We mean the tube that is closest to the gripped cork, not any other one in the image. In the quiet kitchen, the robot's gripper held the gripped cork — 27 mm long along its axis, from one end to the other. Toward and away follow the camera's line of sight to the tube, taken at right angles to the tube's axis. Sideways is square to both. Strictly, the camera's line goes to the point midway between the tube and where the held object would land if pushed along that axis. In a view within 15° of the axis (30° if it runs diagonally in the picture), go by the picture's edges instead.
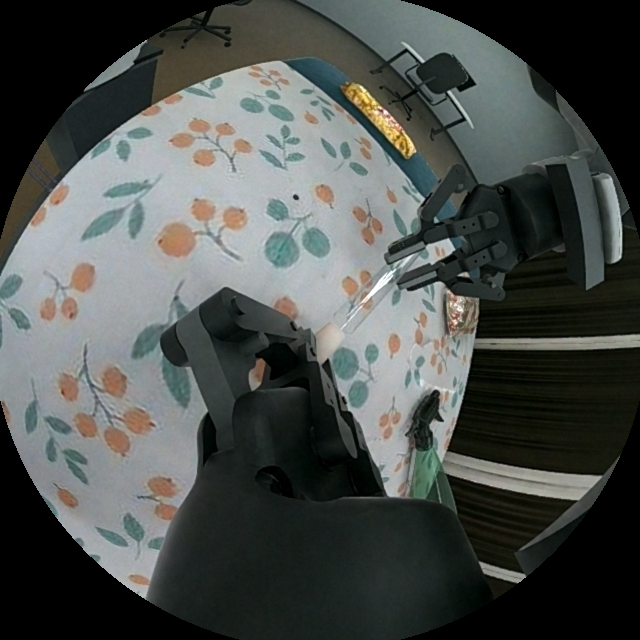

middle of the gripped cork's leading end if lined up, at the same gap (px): [338, 328]
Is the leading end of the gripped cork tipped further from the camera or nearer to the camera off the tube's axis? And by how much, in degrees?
12.4° nearer
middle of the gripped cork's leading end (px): [336, 330]
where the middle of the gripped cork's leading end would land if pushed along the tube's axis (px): [341, 325]
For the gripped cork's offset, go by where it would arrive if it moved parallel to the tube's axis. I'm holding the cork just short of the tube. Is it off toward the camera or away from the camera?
It's off away from the camera.
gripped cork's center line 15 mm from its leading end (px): [322, 344]
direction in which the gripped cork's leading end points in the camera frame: [0.70, -0.66, 0.28]
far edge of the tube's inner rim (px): [338, 327]
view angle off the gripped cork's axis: 72.4°
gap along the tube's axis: 5.8 mm
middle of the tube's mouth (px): [343, 323]
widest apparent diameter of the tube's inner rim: 24 px
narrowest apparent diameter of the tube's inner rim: 13 px
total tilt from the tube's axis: 12.5°
